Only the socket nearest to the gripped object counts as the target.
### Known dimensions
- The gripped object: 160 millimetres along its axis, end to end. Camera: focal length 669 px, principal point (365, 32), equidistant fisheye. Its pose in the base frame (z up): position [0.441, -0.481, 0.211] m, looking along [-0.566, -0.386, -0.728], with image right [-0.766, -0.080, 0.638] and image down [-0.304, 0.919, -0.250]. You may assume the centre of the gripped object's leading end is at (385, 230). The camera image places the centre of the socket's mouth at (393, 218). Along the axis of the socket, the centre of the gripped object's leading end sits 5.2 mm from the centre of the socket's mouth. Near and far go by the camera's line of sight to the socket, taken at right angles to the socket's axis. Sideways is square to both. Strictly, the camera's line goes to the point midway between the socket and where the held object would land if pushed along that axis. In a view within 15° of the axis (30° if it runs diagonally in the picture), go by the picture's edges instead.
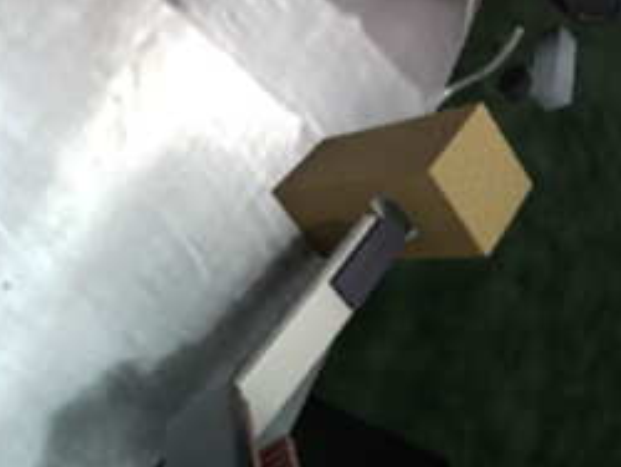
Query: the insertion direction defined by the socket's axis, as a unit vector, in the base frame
[-0.65, -0.76, 0.00]
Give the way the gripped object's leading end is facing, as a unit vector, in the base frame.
[-0.64, -0.77, -0.06]
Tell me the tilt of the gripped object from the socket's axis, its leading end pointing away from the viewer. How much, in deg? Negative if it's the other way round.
+3
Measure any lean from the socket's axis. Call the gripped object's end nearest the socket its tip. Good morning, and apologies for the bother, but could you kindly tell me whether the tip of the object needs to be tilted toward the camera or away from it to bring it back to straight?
Toward
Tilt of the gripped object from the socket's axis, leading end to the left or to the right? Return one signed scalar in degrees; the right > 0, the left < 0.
-2
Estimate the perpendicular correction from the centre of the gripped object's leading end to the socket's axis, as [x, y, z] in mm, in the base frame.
[0.3, -0.2, 0.2]
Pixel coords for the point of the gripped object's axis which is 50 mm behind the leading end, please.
(291, 353)
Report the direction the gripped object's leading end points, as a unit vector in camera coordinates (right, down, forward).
[0.51, -0.50, 0.70]
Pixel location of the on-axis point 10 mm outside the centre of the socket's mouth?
(376, 240)
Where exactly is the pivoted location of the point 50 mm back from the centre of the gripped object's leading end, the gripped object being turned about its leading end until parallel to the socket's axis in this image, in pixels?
(284, 351)
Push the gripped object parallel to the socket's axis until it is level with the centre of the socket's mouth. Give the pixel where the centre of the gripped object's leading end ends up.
(394, 219)
